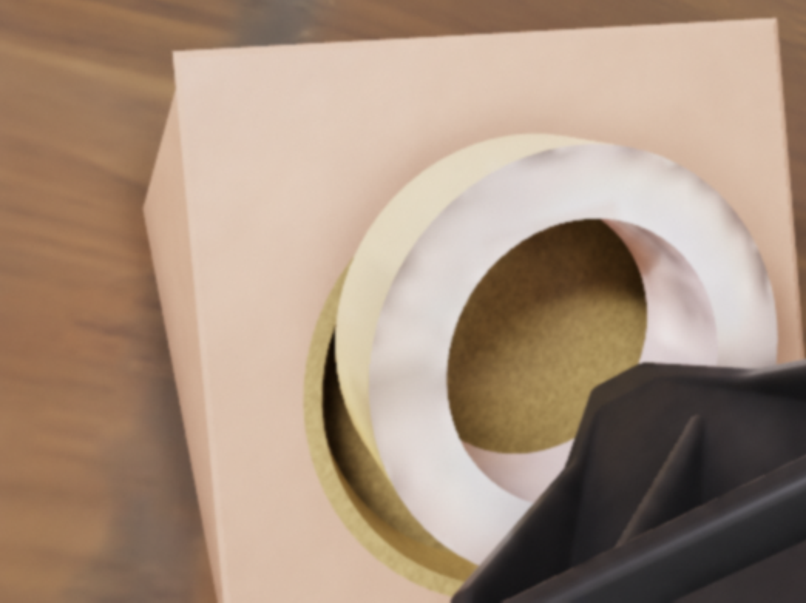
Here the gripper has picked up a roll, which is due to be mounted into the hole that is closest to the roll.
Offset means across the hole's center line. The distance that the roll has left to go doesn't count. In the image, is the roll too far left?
Yes
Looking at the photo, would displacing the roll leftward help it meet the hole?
No
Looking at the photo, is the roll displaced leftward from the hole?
Yes
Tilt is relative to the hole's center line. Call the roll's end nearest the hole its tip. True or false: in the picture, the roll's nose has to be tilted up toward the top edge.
False
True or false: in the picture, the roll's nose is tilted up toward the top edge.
True
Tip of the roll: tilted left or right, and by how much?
Left by 6.5°
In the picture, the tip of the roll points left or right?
left
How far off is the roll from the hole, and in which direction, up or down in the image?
12 mm up
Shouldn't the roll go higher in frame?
No
